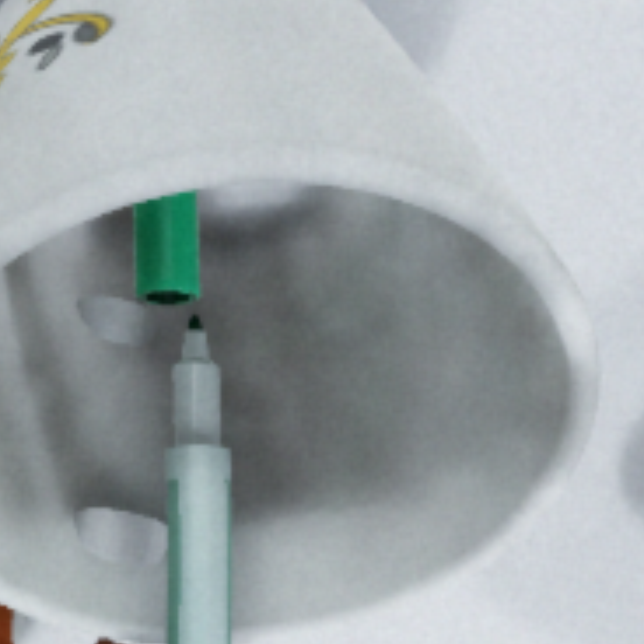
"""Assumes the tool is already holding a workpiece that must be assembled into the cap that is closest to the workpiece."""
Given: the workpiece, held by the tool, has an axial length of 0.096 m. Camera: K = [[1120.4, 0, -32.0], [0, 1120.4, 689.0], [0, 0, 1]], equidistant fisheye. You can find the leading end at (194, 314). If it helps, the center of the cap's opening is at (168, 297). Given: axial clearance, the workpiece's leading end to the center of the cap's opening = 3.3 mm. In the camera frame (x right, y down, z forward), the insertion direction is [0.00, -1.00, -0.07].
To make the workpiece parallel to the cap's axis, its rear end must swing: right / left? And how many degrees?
0 degrees
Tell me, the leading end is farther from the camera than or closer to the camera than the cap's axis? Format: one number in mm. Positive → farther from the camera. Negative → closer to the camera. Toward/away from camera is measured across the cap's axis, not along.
-1.7
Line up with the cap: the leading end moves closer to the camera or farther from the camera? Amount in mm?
1.7 mm farther
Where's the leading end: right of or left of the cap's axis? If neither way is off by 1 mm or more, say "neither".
right
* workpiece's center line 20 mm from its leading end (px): (197, 440)
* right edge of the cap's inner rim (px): (191, 297)
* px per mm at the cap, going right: 6.4
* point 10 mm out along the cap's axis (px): (169, 358)
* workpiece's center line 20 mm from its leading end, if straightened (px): (197, 440)
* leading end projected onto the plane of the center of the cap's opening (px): (194, 294)
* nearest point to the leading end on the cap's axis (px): (168, 317)
